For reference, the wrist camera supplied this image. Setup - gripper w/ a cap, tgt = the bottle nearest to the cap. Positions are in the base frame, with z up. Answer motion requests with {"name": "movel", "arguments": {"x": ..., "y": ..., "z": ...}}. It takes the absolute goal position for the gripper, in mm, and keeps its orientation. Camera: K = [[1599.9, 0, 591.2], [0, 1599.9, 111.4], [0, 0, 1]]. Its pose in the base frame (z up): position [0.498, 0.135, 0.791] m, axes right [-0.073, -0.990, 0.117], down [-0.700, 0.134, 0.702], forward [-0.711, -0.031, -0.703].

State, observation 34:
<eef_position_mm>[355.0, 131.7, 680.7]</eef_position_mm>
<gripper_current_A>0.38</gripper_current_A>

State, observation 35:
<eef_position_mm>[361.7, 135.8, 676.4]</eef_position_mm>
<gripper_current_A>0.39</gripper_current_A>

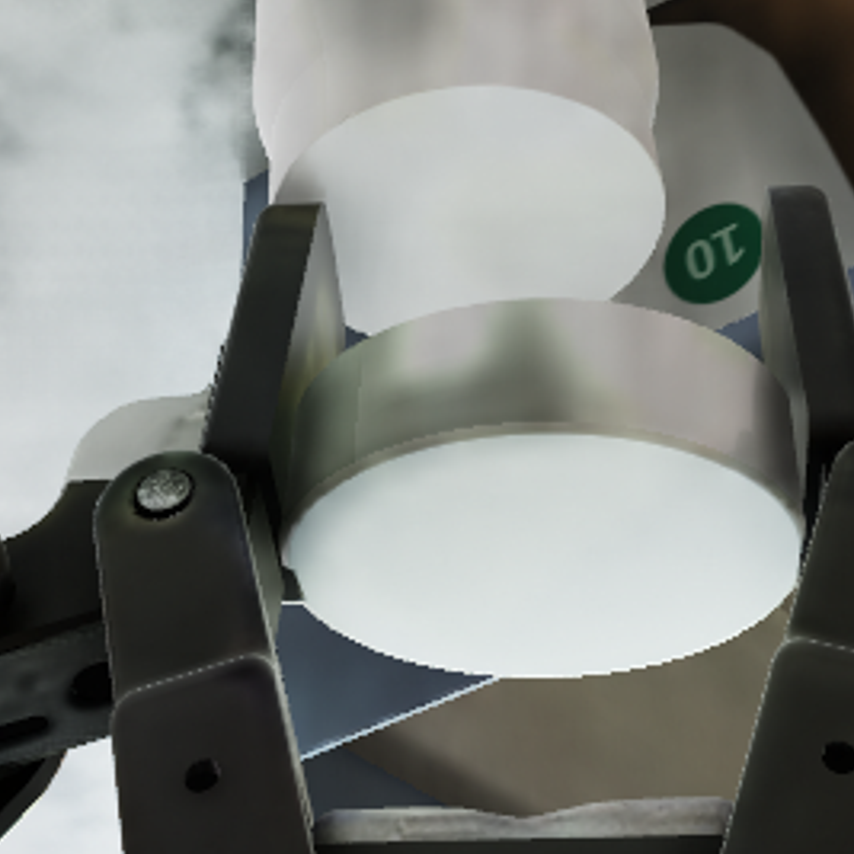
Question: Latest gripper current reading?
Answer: 0.39 A

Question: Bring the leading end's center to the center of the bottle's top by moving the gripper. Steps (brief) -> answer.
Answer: Now at [361.7, 135.8, 676.4]
Move by [2.3, 5.4, -27.7]
x: 361.7 + 2.3 = 364.0
y: 135.8 + 5.4 = 141.2
z: 676.4 - 27.7 = 648.7
Final answer: {"name": "movel", "arguments": {"x": 364.0, "y": 141.2, "z": 648.7}}
